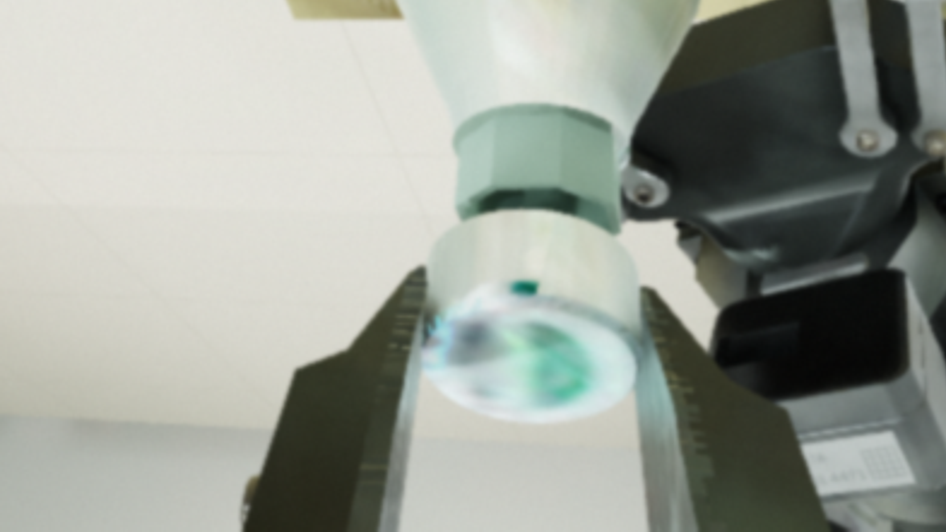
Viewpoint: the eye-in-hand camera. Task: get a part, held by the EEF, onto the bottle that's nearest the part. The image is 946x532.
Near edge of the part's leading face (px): (534,205)
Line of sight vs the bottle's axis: 65°
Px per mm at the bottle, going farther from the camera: 2.9
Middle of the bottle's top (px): (538,220)

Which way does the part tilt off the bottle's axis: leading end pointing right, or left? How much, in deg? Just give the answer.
0°
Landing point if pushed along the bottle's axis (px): (534,215)
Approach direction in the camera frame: [0.08, -0.80, 0.59]
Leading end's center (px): (531,274)

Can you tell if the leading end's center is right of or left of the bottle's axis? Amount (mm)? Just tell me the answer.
0.6 mm left

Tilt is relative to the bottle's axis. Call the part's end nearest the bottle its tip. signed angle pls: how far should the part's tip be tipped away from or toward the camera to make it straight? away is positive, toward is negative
-13°

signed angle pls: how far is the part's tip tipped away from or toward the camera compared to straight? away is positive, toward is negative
+13°
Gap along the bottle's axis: 9.2 mm
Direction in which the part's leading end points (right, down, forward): [0.08, -0.65, 0.76]
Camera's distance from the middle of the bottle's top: 15.6 cm
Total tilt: 13°
